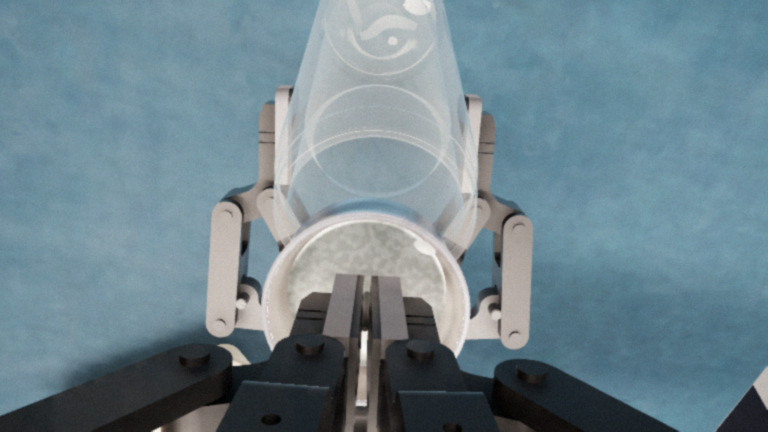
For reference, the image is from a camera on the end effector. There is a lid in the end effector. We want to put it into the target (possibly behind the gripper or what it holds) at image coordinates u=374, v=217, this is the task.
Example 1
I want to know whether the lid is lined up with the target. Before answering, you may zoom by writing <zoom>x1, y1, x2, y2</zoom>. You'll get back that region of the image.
<zoom>180, 0, 590, 410</zoom>
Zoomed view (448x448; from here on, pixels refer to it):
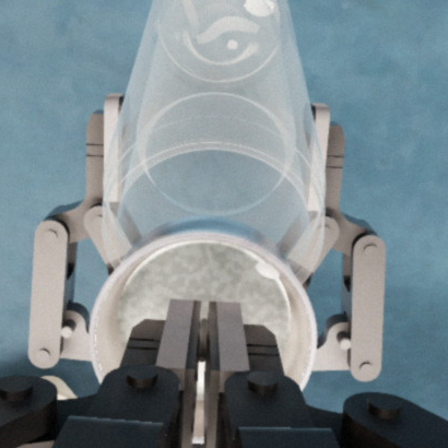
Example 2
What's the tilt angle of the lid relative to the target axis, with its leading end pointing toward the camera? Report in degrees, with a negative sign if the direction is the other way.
-19
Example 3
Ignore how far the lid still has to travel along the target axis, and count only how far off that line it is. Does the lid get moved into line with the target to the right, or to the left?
right
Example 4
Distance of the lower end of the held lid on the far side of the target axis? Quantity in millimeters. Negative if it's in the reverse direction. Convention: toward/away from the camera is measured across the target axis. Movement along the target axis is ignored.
4
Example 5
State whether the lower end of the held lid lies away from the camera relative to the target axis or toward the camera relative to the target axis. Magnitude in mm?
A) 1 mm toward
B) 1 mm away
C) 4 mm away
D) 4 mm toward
C
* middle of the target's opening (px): (213, 237)
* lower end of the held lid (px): (205, 307)
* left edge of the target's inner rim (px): (114, 233)
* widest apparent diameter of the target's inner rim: 197 px
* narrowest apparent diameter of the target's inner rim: 159 px
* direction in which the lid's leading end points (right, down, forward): [0.00, -0.27, 0.96]
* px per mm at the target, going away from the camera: 3.0
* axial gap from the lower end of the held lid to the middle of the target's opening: 25 mm
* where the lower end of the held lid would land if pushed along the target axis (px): (207, 247)
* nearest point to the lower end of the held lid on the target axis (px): (211, 295)
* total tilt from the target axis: 19°
